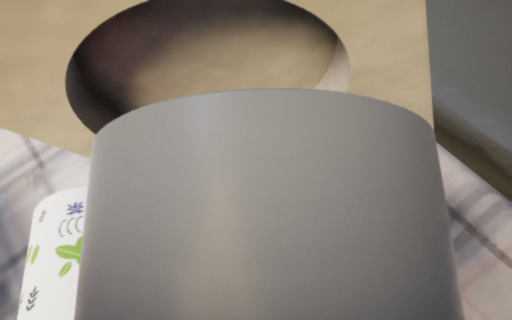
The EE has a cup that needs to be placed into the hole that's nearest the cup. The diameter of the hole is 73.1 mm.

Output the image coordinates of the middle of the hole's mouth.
(217, 107)

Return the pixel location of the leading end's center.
(262, 162)

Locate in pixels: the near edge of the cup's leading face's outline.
(264, 85)

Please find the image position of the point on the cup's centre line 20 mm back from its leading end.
(264, 249)

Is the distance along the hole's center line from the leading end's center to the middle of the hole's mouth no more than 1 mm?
No

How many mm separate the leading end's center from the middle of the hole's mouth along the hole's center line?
20.7 mm

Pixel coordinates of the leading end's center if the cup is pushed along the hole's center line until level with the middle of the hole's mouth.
(250, 90)

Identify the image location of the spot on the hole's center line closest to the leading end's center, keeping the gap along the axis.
(224, 176)

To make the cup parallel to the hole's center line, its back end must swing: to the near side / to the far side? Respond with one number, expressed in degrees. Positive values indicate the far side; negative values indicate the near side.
-8

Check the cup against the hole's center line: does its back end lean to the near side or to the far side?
Far side

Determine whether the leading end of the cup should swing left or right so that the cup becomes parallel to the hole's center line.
Left

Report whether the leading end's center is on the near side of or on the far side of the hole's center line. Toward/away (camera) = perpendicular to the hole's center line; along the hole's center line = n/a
Near side

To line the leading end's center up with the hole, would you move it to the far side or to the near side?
Far side
